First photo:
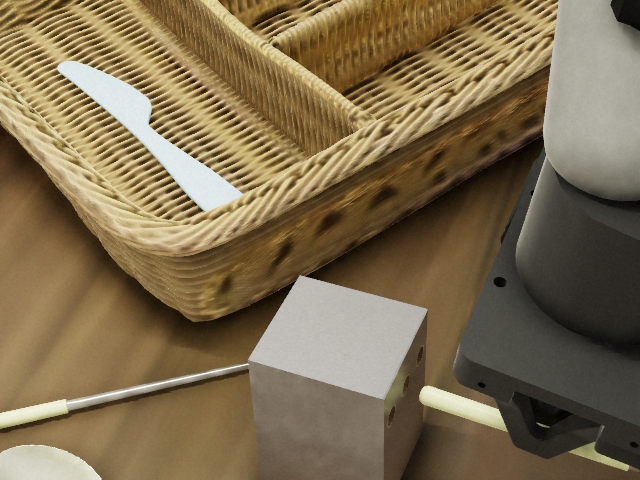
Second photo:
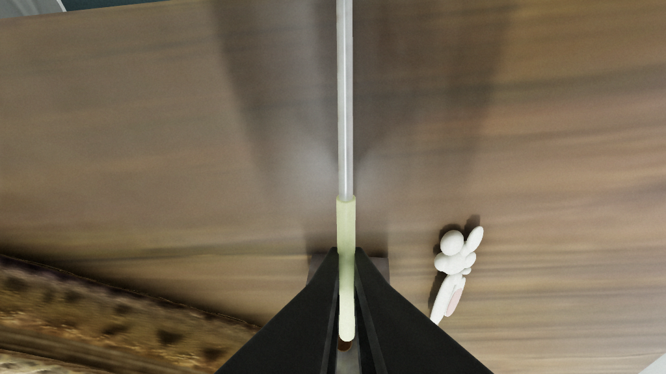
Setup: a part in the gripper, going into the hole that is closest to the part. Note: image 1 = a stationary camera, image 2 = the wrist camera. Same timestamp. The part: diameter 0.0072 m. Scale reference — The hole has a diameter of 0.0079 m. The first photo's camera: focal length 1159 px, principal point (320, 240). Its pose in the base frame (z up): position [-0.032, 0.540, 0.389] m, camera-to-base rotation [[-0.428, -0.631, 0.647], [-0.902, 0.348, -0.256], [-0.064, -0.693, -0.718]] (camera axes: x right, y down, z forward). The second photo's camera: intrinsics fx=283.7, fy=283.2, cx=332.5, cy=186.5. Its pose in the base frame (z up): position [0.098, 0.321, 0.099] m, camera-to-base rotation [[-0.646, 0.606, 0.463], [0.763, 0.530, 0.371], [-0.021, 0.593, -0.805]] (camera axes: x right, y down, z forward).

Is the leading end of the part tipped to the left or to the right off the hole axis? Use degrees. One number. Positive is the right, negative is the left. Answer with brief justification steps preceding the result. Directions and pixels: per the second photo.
Leading end at (346, 336)
50 mm back along its center line: (346, 261)
If it were straight, that would be at (346, 269)
The difference has a component of 0.3 px to the right
At about 2.69 px/mm, that's 0.3 / 2.69 = 0.1 mm
Its rear end leans asin(0.1 / 50) = 0° that way
Answer: 0
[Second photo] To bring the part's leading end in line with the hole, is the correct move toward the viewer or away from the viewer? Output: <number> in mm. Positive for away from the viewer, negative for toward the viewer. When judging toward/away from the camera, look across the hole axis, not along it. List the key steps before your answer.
The second photo: leading end at (346, 336), hole at (343, 342)
The first photo: leading end at (420, 393), hole at (406, 385)
Let g be the gap along the axis, d the offset away from the second photo's camera, and s the offset to the right in the second photo
s ≈ 1.8 mm
In the second photo it looks 2.5 mm out along the axis: 0.42 g + 0.91 d - 0.01 s = 2.5
In the first photo it looks 6.0 mm out along the axis: 0.98 g + 0.17 d - 0.12 s = 6.0
Solving: g = 6.4 mm, d = -0.2 mm
Answer: 0.2
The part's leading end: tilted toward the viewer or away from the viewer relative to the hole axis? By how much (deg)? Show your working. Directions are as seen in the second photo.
If it were straight, the part would be seen about 26° from end-on
It's seen about 30° from end-on
Its rear end leans 30 - 26 = 4° away from the viewer, so its leading end points toward the viewer
Answer: Toward, 4°
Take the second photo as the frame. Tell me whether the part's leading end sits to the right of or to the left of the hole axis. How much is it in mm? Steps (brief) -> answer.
Leading end at (346, 336), hole at (343, 342)
Gap along the axis ≈ 6.4 mm
Pushed straight in, it lands at (347, 342)
Its miss has a component of 3.8 px to the right
Scale that way ≈ 2.06 px/mm
Offset = 3.8 / 2.06 = 1.8 mm
Answer: Right, 1.8 mm
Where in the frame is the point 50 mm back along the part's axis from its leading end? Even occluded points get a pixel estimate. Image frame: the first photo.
(549, 436)
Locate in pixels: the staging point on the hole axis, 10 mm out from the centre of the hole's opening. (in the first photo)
(431, 392)
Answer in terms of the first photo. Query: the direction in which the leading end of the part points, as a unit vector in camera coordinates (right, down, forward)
[-0.92, -0.28, 0.26]
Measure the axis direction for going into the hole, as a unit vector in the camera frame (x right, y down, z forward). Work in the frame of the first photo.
[-0.92, -0.23, 0.31]
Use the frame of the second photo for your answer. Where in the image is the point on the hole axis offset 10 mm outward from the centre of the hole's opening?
(342, 332)
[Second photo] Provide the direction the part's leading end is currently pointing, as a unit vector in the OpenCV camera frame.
[0.03, 0.84, 0.54]
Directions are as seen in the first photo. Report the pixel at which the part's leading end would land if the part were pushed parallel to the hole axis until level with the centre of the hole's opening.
(404, 388)
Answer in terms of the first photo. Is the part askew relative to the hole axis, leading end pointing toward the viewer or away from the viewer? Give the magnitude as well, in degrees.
Toward, 3°
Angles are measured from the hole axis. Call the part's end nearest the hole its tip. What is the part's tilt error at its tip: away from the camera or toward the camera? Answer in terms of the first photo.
The tip is off by 3° toward the camera.
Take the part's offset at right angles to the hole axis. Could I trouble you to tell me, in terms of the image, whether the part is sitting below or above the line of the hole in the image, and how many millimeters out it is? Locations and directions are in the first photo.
Below, 1.4 mm
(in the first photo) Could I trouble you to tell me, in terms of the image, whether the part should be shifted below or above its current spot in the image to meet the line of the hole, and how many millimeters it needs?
Above, 1.4 mm
